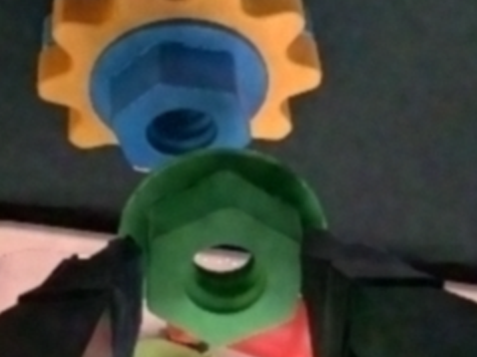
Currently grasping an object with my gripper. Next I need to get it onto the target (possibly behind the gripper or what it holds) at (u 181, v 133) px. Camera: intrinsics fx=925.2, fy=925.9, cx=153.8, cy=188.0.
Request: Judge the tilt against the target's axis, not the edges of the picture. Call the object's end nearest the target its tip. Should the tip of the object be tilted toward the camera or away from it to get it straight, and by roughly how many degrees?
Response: Toward the camera, 23°
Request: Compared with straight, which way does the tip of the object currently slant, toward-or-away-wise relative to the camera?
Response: Away from the camera
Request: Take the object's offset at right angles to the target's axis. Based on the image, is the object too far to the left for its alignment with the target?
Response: No
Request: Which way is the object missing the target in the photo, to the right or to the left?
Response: It's missing it to the right.
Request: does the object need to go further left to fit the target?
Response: yes
